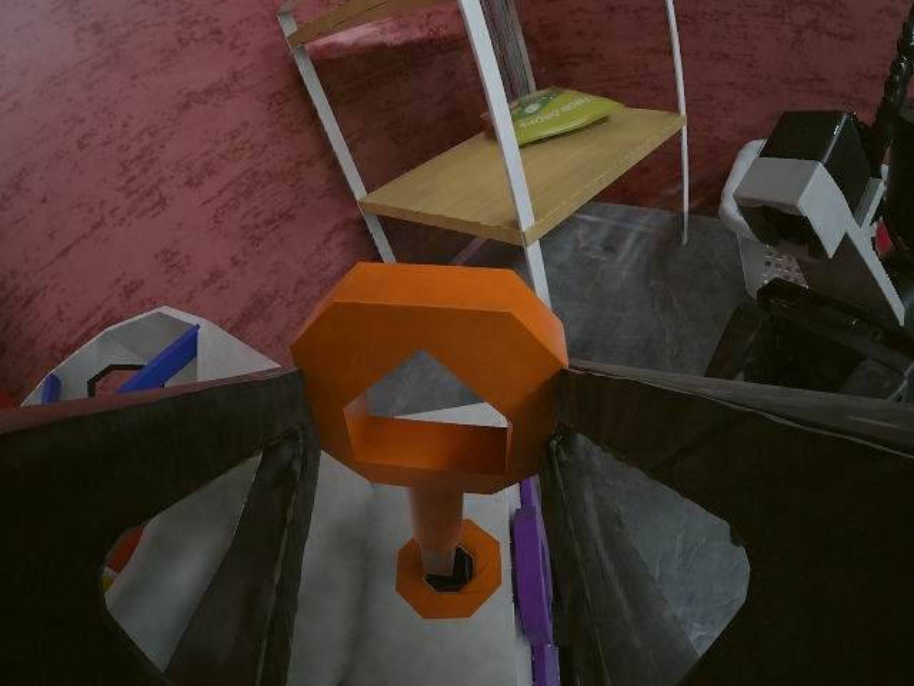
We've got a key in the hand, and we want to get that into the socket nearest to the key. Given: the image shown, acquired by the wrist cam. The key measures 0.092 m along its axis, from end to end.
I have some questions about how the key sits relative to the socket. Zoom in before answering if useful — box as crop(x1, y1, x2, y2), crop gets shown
crop(360, 490, 510, 640)
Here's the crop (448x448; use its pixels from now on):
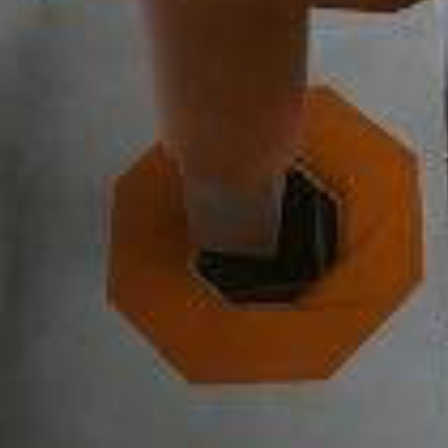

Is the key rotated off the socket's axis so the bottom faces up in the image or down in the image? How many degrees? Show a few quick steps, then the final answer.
Bottom at (239, 228)
30 mm back along its center line: (230, 77)
If it were straight, that would be at (131, 106)
The difference has a component of 26.1 px up in the image
At about 11.08 px/mm, that's 26.1 / 11.08 = 2.4 mm
Its top leans asin(2.4 / 30) = 5° that way, so its bottom points down in the image
So: 5° down

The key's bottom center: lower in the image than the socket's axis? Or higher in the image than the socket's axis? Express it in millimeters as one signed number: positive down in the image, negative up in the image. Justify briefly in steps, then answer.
Bottom at (239, 228), socket at (261, 231)
Gap along the axis ≈ 2.4 mm
Pushed straight in, it lands at (246, 236)
Its miss has a component of 3.2 px down in the image
Scale that way ≈ 9.15 px/mm
Offset = 3.2 / 9.15 = 0.3 mm
So: 0.3

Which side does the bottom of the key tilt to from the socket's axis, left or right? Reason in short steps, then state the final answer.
Bottom at (239, 228)
30 mm back along its center line: (230, 77)
If it were straight, that would be at (131, 106)
The difference has a component of 93.5 px right
At about 11.98 px/mm, that's 93.5 / 11.98 = 7.8 mm
Its top leans asin(7.8 / 30) = 15° that way, so its bottom points left
So: Left
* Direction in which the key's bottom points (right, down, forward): [-0.01, 0.80, 0.60]
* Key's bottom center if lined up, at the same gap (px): (255, 224)
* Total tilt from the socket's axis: 16°
